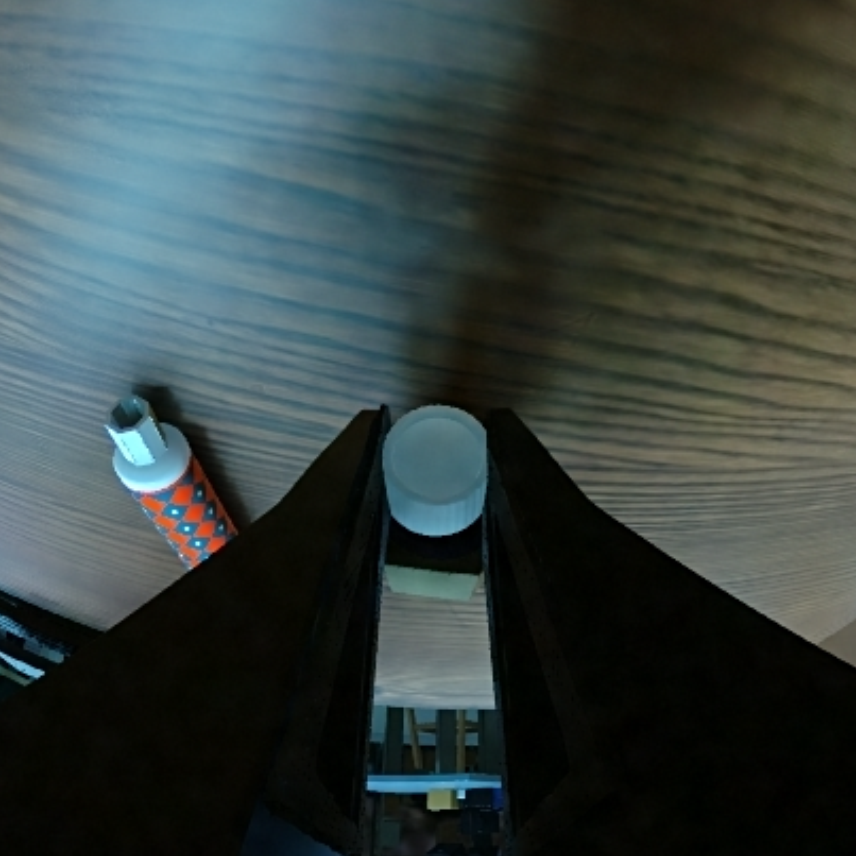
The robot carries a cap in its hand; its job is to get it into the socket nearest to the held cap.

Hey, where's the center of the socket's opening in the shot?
(441, 498)

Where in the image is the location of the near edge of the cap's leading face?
(433, 536)

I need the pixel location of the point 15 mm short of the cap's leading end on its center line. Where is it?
(437, 458)

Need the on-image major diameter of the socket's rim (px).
106 px

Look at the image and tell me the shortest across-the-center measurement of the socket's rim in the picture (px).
95 px

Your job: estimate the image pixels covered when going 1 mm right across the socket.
5.7

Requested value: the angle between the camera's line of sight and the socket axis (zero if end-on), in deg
19°

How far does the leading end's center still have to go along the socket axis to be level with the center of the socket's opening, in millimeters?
6.0 mm

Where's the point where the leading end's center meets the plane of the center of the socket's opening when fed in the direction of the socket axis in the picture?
(435, 496)

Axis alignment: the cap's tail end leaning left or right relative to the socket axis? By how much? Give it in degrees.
0°

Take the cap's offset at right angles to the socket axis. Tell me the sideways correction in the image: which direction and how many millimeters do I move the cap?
Right, 1.0 mm

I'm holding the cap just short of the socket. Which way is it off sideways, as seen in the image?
Left.

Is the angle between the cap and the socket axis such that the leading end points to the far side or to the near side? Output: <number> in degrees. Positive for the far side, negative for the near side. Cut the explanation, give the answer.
+5
